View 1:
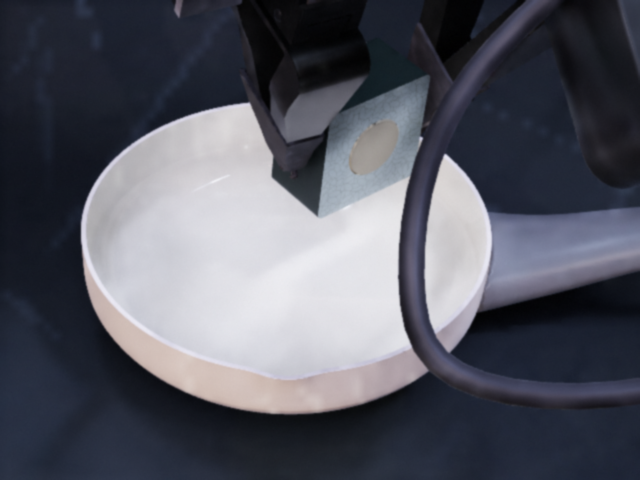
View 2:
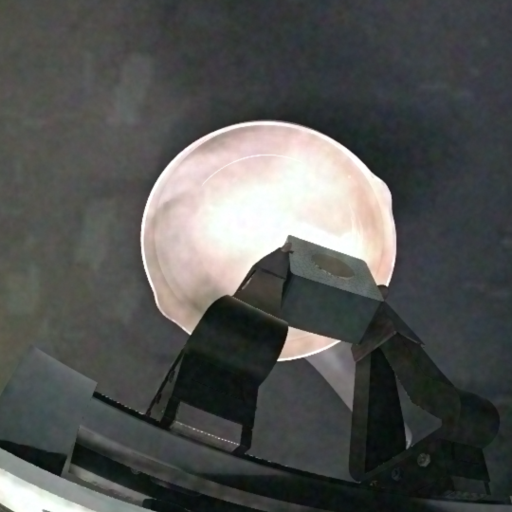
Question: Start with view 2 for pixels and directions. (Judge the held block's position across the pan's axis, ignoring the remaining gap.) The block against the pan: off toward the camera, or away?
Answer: away
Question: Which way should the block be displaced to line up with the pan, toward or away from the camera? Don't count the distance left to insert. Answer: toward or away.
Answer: toward
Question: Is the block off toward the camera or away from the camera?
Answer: away from the camera
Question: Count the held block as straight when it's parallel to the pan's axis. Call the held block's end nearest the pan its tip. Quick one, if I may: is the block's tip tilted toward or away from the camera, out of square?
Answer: Toward
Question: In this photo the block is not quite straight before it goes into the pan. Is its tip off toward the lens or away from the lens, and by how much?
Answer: Toward the lens, 3°
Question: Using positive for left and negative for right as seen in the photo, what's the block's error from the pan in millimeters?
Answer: -22.8 mm
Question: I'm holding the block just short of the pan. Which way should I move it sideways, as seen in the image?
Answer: Left.
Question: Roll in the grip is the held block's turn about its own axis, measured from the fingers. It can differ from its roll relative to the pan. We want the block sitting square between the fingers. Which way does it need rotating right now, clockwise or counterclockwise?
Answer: It needs rotating clockwise, by 9°.
